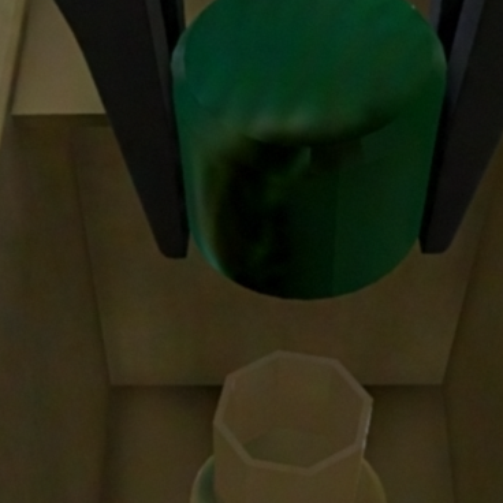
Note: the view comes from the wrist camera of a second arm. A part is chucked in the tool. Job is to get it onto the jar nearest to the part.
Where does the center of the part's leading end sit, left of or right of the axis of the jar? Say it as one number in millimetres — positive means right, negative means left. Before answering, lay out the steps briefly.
Lower end at [304, 205], jar at [293, 410]
Gap along the axis ≈ 36.8 mm
Pushed straight on, it lands at [291, 392]
Its miss has a component of 2.8 px left
Scale that way ≈ 6.02 px/mm
Offset = 2.8 / 6.02 = 0.5 mm
Answer: -0.5
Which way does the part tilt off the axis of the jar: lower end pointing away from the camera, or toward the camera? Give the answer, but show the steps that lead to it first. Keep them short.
If it were straight, the part would be seen about 51° from end-on
It's seen about 44° from end-on
Its upper end leans 51 - 44 = 7° toward the camera, so its lower end points away from the camera
Answer: away
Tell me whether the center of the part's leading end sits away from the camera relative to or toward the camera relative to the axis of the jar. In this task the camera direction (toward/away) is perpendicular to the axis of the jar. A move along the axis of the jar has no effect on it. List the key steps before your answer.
Lower end at [304, 205], jar at [293, 410]
Gap along the axis ≈ 36.8 mm
Pushed straight on, it lands at [291, 392]
Its miss has a component of 17.5 px away from the camera
Scale that way ≈ 4.65 px/mm
Offset = 17.5 / 4.65 = 3.8 mm
Answer: away
